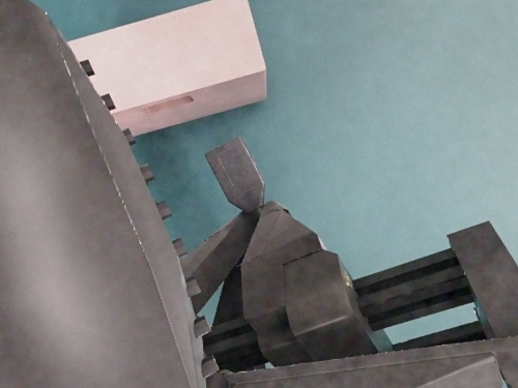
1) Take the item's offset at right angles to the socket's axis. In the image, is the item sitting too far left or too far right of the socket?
Right
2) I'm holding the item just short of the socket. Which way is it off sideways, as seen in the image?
Right.
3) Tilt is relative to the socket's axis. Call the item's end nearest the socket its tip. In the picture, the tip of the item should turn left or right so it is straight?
right
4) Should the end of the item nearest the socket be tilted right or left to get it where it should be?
right
